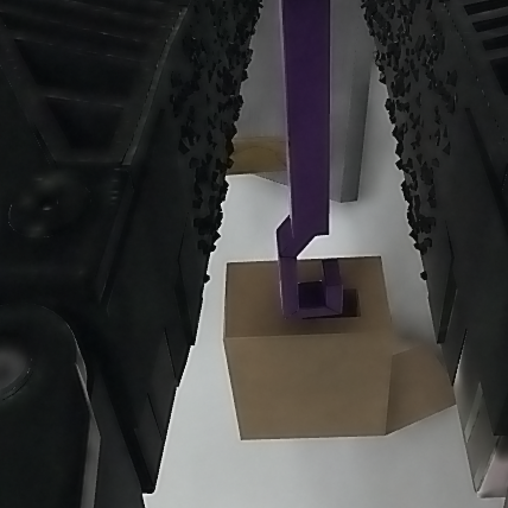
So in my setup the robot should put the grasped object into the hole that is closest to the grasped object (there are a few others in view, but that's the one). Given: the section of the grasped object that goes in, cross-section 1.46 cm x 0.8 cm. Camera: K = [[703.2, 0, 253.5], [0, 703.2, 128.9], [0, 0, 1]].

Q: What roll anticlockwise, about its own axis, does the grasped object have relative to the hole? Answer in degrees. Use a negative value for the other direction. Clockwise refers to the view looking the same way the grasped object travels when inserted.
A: 4
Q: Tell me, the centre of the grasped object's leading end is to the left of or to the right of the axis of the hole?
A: Left
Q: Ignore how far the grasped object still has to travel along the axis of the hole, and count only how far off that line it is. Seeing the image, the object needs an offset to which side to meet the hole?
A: The right
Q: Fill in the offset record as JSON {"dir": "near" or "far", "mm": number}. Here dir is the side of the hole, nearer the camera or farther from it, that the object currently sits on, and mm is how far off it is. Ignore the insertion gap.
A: {"dir": "near", "mm": 10.4}
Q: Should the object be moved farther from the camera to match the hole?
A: Yes
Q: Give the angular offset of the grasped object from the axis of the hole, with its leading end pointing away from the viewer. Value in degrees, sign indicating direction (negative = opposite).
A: 1
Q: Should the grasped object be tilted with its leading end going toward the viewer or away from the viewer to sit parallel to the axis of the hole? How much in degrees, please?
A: Toward, 1°
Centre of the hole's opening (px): (330, 303)
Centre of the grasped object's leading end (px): (310, 303)
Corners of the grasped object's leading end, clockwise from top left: (280, 293), (337, 287), (342, 314), (283, 320)
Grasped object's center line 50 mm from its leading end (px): (307, 159)
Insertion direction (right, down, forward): [0.08, 0.77, 0.64]
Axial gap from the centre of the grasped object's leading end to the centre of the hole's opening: 14.0 mm
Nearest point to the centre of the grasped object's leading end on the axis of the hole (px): (329, 270)
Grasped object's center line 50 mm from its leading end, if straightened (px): (305, 155)
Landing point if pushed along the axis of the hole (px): (312, 336)
